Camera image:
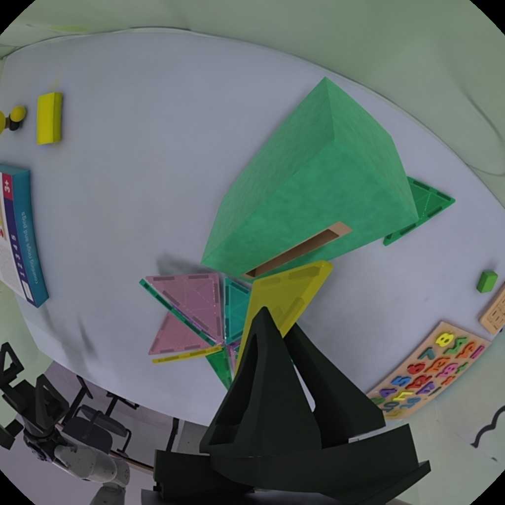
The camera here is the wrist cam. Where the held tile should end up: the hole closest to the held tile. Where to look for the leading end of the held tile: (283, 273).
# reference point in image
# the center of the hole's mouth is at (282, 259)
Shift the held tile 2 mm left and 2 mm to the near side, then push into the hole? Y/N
No. Swing the held tile's tail end 8.9° to the near side, pivoting on its leading end. Turn it 5.5° clockwise, as seen from its tail end. Then make that move, and push it straight in.
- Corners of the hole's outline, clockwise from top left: (244, 273), (328, 228), (340, 236), (254, 277)
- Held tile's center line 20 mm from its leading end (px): (277, 312)
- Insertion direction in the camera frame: [0.19, -0.87, 0.45]
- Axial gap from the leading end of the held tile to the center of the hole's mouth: 7 mm
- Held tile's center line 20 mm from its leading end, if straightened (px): (277, 311)
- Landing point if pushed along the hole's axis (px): (285, 261)
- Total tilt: 9.0°
